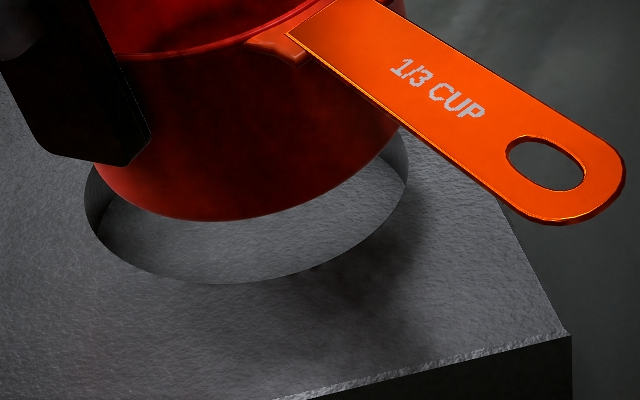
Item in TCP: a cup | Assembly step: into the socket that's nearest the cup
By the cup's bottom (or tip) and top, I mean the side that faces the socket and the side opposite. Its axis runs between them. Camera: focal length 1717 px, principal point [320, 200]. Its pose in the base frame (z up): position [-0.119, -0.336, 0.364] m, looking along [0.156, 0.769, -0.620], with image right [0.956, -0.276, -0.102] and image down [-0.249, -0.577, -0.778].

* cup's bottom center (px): [253, 109]
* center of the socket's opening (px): [245, 175]
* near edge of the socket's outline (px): [261, 280]
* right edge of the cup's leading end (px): [413, 68]
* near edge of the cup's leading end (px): [273, 219]
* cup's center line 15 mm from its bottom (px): [232, 46]
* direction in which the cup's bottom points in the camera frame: [0.22, 0.71, 0.67]
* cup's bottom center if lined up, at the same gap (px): [229, 72]
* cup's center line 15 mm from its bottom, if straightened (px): [243, 41]
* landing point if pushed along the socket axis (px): [269, 213]
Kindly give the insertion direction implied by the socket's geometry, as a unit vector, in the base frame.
[0.00, 0.00, -1.00]
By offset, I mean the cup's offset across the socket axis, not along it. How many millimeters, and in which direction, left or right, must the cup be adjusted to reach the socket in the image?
3.4 mm, left
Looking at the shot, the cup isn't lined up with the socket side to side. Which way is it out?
Right
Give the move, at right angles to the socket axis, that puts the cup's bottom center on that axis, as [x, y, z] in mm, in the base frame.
[-1.4, 13.6, 0.0]
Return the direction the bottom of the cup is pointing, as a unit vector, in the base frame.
[0.14, 0.05, -0.99]
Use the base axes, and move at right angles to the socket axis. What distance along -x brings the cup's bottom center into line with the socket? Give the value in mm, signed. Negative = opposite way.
1.4
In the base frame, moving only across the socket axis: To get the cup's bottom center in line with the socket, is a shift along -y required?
no
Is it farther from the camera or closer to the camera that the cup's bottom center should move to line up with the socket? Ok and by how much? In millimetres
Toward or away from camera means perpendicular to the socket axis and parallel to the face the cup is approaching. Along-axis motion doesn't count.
13.2 mm farther
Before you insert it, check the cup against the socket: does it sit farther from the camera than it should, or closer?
Closer
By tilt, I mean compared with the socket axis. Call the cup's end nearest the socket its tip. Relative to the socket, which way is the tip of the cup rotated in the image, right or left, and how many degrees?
Right, 7.4 degrees
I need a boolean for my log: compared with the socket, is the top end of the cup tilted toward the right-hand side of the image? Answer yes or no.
no
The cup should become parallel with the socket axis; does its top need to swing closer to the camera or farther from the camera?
farther
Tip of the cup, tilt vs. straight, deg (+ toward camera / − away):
-3.8°
